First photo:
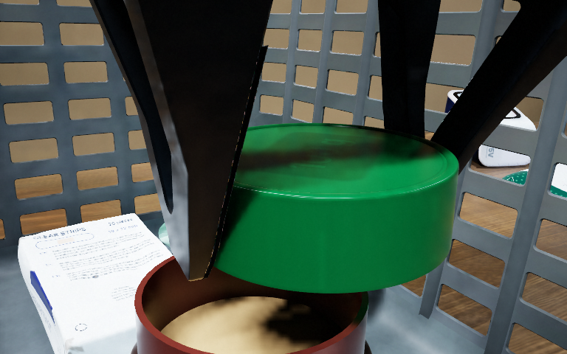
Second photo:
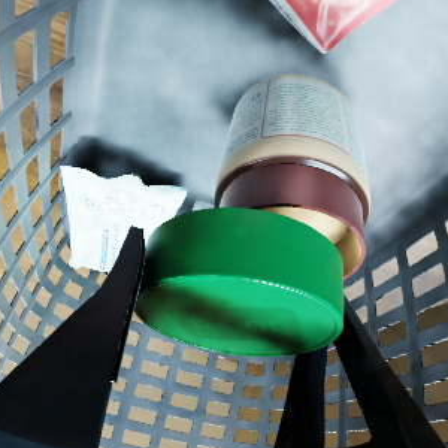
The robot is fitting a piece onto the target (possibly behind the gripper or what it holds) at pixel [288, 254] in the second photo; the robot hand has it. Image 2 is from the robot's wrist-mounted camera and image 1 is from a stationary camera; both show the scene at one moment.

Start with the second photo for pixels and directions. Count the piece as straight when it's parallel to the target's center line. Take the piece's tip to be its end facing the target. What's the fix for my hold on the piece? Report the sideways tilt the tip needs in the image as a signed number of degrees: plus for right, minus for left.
1.9°
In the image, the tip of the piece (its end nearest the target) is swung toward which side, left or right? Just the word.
left
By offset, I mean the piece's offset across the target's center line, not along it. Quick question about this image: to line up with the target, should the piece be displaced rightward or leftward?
It should be displaced rightward.
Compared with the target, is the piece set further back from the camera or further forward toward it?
Further forward
